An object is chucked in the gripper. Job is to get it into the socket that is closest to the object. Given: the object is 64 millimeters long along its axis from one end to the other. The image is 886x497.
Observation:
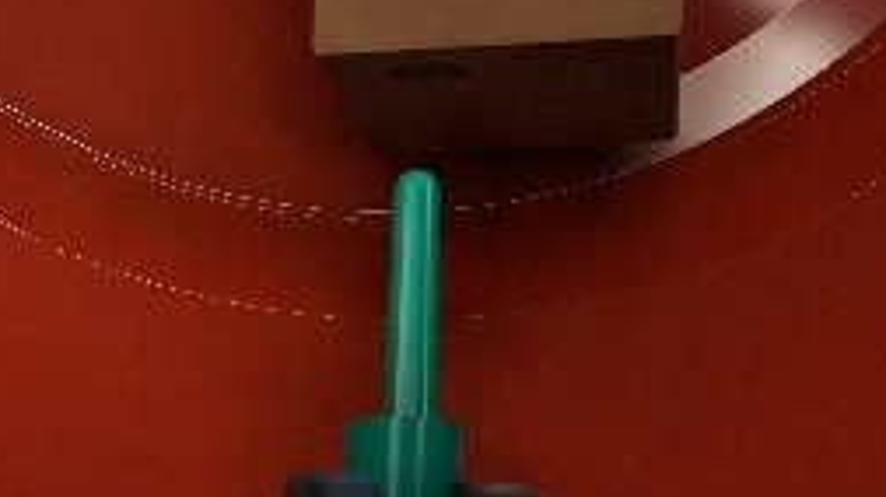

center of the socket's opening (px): (427, 71)
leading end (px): (417, 172)
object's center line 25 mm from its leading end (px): (408, 464)
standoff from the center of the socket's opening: 9.2 mm
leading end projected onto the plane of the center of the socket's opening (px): (421, 64)

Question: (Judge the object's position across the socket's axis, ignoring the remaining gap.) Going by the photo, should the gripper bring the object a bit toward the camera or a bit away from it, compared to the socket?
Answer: A bit away from the camera, 2.3 mm.

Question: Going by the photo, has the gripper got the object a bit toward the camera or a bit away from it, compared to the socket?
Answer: A bit toward the camera, 2.3 mm.

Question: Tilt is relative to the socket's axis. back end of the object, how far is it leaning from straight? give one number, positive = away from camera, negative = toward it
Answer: -6°

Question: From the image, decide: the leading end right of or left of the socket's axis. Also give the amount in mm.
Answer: left, 0.5 mm
